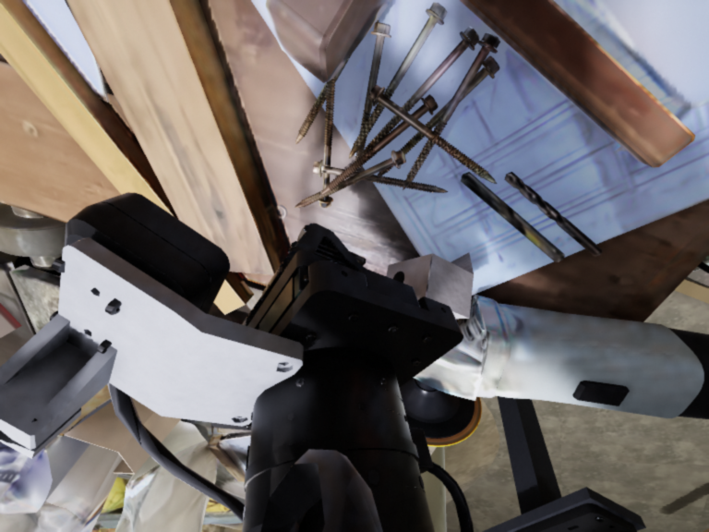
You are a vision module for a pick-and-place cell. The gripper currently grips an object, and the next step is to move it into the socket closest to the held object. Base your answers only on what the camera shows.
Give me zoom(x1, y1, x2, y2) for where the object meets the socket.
zoom(330, 230, 430, 330)
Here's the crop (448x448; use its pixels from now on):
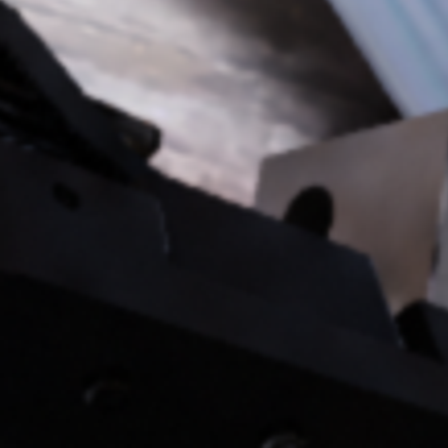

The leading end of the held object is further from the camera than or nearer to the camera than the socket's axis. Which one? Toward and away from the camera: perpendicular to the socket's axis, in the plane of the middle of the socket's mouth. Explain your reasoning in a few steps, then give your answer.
Leading end at x=153, y=145, socket at x=305, y=224
Gap along the axis ≈ 30.2 mm
Pushed straight in, it lands at x=303, y=211
Its miss has a component of 6.8 px further from the camera
Scale that way ≈ 3.64 px/mm
Offset = 6.8 / 3.64 = 1.9 mm
Final answer: Further

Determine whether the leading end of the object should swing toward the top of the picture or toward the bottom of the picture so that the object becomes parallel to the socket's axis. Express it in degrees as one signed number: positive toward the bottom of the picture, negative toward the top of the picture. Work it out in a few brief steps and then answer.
Leading end at x=153, y=145
10 mm back along its center line: x=98, y=121
If it were straight, that would be at x=99, y=121
The difference has a component of 0.2 px toward the top of the picture
At about 6.78 px/mm, that's 0.2 / 6.78 = 0.0 mm
Its tail end leans asin(0.0 / 10) = 0° that way
Final answer: 0

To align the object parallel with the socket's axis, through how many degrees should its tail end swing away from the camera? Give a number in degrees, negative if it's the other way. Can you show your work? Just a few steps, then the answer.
Leading end at x=153, y=145
10 mm back along its center line: x=98, y=121
If it were straight, that would be at x=99, y=121
The difference has a component of 1.1 px further from the camera
At about 2.99 px/mm, that's 1.1 / 2.99 = 0.4 mm
Its tail end leans asin(0.4 / 10) = 2° that way, so its leading end points nearer to the camera
Final answer: -2
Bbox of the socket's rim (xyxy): [278, 184, 334, 264]
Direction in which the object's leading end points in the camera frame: [0.83, 0.36, 0.43]
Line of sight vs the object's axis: 63 deg
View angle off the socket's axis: 54 deg
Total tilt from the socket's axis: 2 deg
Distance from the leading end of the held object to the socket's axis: 2.5 mm
